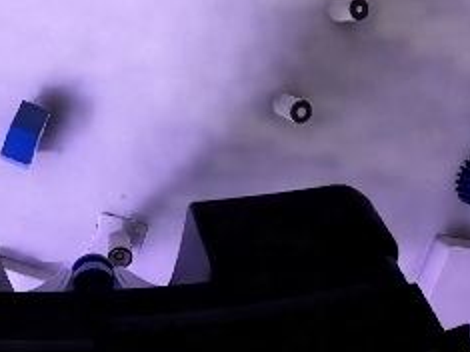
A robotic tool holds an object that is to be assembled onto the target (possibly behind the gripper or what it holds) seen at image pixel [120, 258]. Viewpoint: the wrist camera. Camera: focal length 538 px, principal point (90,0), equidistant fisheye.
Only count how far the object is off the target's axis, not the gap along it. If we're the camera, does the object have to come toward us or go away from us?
toward us
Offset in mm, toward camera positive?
-2 mm
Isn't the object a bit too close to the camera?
No
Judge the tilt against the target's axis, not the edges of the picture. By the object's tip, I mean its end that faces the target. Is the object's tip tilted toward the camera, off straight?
No.
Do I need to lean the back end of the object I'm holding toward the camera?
No.
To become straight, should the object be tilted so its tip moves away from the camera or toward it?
It should be tilted so its tip moves toward the camera.
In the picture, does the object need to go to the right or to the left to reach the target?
It needs to go to the right.
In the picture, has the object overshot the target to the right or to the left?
It has overshot to the left.
